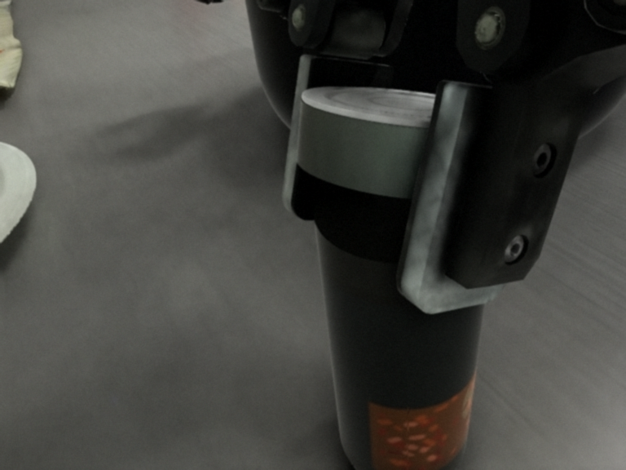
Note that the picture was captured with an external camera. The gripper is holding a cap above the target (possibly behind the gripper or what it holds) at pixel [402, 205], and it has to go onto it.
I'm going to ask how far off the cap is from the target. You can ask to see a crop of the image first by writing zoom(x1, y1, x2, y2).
zoom(230, 10, 580, 360)
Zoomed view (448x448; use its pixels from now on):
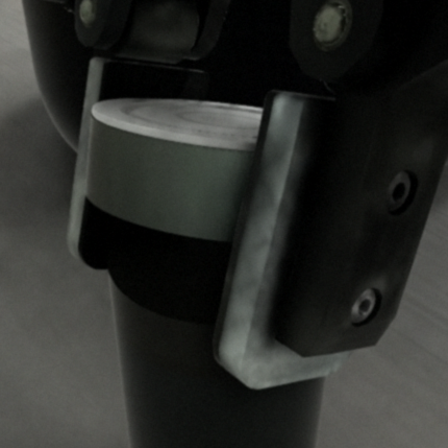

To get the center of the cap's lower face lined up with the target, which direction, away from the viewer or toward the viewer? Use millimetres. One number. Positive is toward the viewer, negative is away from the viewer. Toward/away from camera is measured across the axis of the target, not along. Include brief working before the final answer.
Lower end at (211, 201), target at (220, 250)
Gap along the axis ≈ 12.1 mm
Pushed straight on, it lands at (212, 264)
Its miss has a component of 14.1 px toward the viewer
Scale that way ≈ 3.33 px/mm
Offset = 14.1 / 3.33 = 4.2 mm
So: -4.2

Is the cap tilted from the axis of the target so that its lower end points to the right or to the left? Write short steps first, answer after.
Lower end at (211, 201)
10 mm back along its center line: (221, 138)
If it were straight, that would be at (211, 143)
The difference has a component of 10.3 px to the right
At about 6.72 px/mm, that's 10.3 / 6.72 = 1.5 mm
Its top leans asin(1.5 / 10) = 9° that way, so its lower end points to the left
So: Left

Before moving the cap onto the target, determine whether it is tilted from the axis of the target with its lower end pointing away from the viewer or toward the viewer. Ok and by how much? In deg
Toward, 16 degrees

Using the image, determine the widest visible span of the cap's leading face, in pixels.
260 px

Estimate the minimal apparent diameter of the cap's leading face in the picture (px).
65 px

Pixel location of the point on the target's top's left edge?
(106, 251)

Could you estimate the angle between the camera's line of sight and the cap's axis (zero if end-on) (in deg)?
76 degrees

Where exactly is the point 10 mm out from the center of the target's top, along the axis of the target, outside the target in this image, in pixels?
(221, 199)

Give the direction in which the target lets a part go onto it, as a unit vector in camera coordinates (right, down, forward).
[0.10, 0.79, 0.60]
